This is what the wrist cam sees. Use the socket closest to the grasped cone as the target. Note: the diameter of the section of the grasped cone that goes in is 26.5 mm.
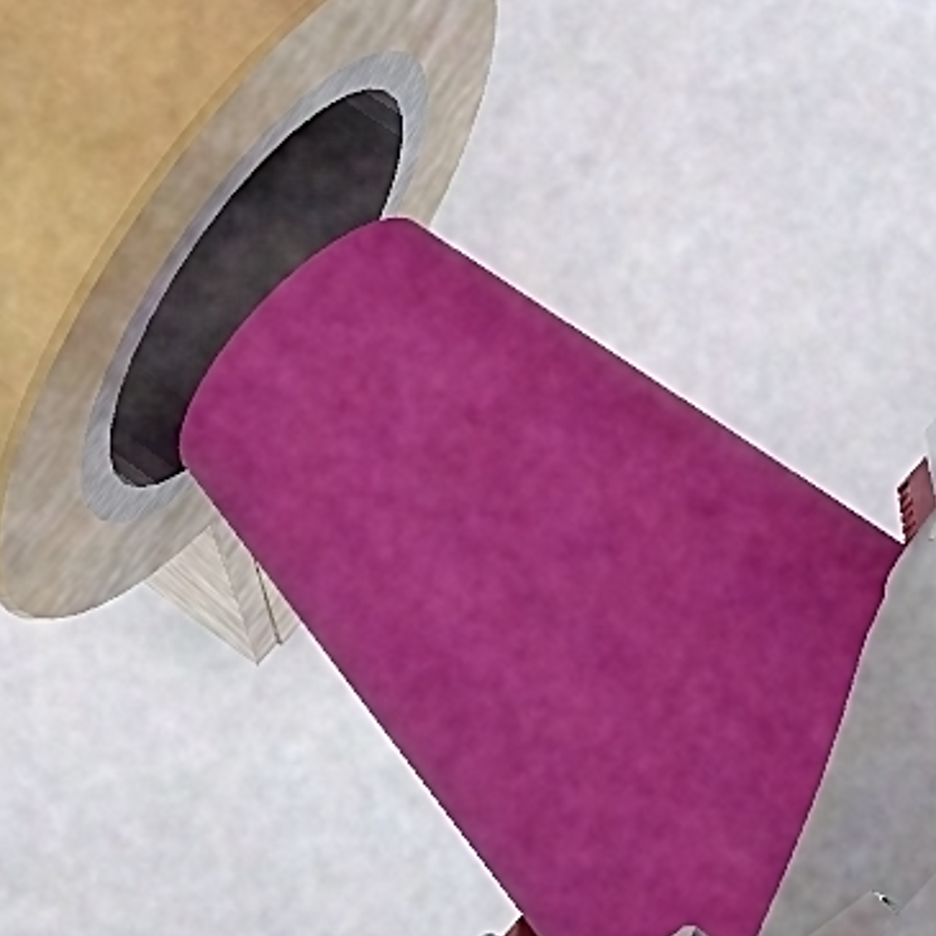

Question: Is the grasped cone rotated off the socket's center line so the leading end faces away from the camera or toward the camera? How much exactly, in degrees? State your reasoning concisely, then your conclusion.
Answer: If it were straight, the grasped cone would be seen about 73° from end-on
It's seen about 69° from end-on
Its tail end leans 73 - 69 = 4° toward the camera, so its leading end points away from the camera
Final answer: away, 4 degrees
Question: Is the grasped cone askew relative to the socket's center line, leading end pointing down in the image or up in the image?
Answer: up
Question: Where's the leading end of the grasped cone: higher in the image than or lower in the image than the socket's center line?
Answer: lower
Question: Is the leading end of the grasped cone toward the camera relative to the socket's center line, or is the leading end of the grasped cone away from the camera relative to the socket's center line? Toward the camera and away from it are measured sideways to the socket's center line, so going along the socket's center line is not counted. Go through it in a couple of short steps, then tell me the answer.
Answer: Leading end at (303, 348), socket at (260, 291)
Gap along the axis ≈ 5.1 mm
Pushed straight in, it lands at (240, 304)
Its miss has a component of 9.0 px toward the camera
Scale that way ≈ 4.94 px/mm
Offset = 9.0 / 4.94 = 1.8 mm
Final answer: toward
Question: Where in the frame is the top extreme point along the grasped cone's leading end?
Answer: (418, 219)
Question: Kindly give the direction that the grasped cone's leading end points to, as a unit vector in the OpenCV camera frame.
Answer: [-0.69, -0.64, 0.34]
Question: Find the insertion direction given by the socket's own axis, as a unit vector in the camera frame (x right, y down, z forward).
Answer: [-0.79, -0.55, 0.28]
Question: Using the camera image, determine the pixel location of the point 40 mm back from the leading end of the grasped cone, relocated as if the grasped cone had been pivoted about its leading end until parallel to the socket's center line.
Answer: (828, 709)
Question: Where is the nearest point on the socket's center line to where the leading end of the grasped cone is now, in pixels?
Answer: (323, 334)
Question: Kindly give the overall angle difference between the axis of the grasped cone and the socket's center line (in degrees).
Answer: 9 degrees
